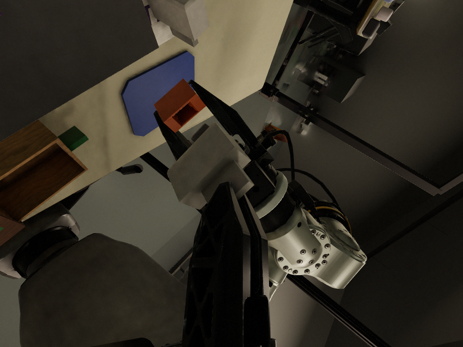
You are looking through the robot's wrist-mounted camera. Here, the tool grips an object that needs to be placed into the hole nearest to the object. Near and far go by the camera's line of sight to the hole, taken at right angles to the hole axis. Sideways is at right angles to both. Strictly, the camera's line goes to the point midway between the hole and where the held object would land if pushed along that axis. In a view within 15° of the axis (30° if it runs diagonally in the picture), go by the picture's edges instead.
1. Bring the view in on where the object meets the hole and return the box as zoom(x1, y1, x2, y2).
zoom(150, 70, 260, 180)
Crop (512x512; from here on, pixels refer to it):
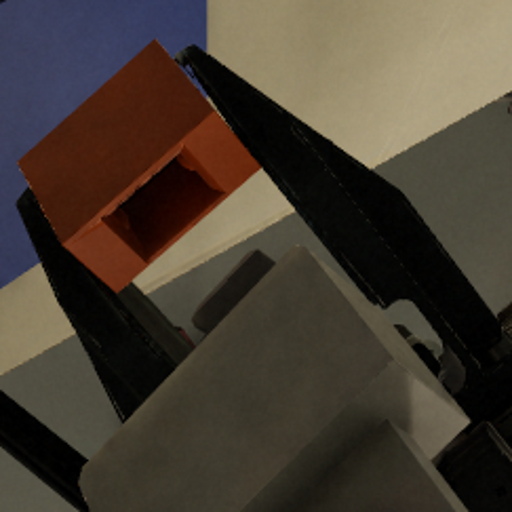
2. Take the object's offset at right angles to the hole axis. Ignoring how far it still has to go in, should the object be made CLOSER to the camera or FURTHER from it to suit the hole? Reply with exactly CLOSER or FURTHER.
FURTHER
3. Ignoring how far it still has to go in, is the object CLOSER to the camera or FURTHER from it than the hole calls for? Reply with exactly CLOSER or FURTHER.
CLOSER
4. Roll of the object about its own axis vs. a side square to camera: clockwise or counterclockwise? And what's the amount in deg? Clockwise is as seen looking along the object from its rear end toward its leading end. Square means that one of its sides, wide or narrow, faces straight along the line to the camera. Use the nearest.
Counterclockwise, 15.1 deg
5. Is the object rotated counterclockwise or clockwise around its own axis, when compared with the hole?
Counterclockwise
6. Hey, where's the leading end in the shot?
(234, 286)
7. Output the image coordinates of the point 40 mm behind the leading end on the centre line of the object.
(354, 462)
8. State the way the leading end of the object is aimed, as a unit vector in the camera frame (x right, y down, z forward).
[-0.44, -0.64, 0.63]
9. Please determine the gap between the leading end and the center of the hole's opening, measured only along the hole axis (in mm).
28.9 mm
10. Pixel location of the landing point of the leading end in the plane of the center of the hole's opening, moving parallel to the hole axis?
(170, 190)
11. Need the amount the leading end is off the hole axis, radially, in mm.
2.6 mm
